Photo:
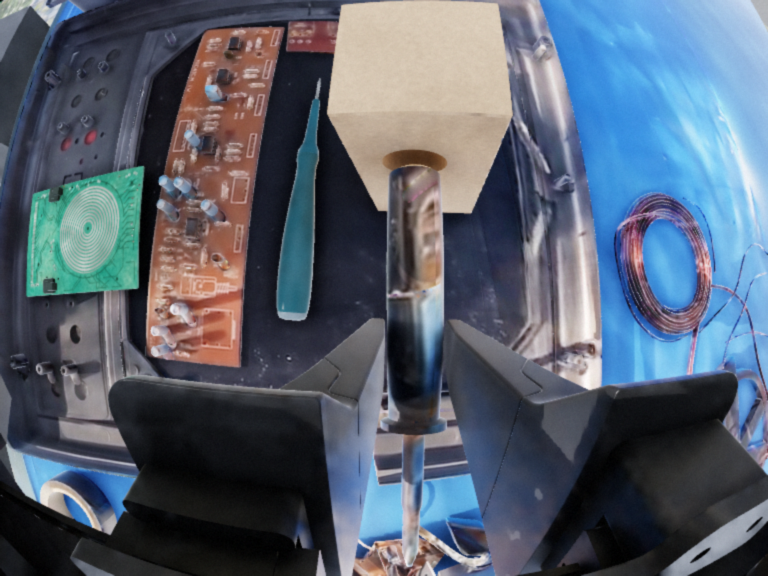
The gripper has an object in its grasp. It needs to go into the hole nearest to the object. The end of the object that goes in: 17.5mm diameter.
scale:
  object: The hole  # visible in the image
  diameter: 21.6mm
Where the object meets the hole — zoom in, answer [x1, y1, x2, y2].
[240, 80, 530, 370]
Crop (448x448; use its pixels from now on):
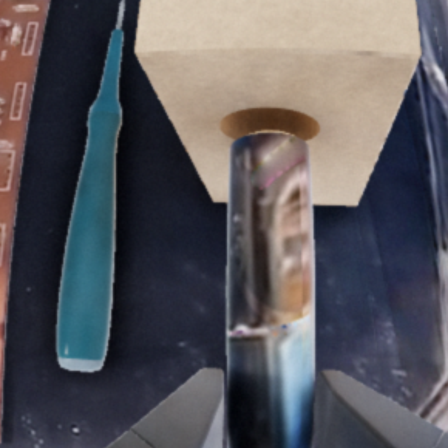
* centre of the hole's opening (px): [269, 128]
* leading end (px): [269, 144]
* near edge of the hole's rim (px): [270, 107]
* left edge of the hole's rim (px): [219, 127]
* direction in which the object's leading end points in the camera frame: [0.01, -0.99, 0.16]
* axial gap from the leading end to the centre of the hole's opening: 3.6 mm
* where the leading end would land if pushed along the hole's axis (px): [269, 129]
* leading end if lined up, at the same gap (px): [269, 143]

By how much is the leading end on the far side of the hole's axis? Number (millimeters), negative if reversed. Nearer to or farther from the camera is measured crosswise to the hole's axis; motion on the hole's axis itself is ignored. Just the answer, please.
0.6

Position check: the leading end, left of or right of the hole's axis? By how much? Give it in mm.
0.0 mm

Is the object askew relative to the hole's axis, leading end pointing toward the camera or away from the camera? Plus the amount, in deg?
away, 6°

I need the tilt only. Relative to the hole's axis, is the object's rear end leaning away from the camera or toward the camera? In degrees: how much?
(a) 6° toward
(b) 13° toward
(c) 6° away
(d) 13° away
a

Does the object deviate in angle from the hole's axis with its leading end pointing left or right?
left

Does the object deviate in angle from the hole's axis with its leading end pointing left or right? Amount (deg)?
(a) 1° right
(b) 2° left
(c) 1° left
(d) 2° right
b
